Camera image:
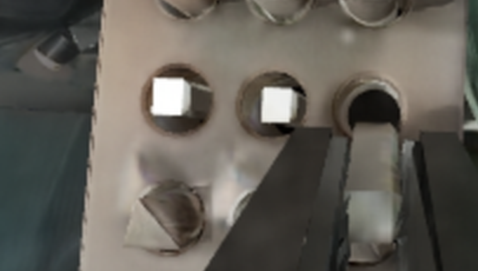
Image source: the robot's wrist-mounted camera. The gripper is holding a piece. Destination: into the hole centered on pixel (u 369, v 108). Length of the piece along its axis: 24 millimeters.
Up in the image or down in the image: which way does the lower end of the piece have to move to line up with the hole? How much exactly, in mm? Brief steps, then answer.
Bottom at (375,141), hole at (369,108)
Gap along the axis ≈ 15.8 mm
Pushed straight in, it lands at (377,142)
Its miss has a component of 33.9 px down in the image
Scale that way ≈ 5.78 px/mm
Offset = 33.9 / 5.78 = 5.9 mm
Answer: up, 5.9 mm

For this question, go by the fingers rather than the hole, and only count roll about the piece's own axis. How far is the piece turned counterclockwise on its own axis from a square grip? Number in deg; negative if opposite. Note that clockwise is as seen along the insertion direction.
2

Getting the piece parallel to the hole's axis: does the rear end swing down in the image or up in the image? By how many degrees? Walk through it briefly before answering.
Bottom at (375,141)
20 mm back along its center line: (373,202)
If it were straight, that would be at (372,141)
The difference has a component of 62.0 px down in the image
At about 9.11 px/mm, that's 62.0 / 9.11 = 6.8 mm
Its rear end leans asin(6.8 / 20) = 20° that way, so its bottom points up in the image
Answer: up, 20 degrees

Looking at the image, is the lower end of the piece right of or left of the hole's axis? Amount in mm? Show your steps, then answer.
Bottom at (375,141), hole at (369,108)
Gap along the axis ≈ 15.8 mm
Pushed straight in, it lands at (377,142)
Its miss has a component of 7.8 px right
Scale that way ≈ 5.77 px/mm
Offset = 7.8 / 5.77 = 1.4 mm
Answer: right, 1.4 mm
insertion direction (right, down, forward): [0.03, 0.09, 1.00]
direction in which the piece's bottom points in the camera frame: [0.02, -0.26, 0.97]
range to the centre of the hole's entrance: 9.9 cm
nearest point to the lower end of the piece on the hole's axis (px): (366,101)
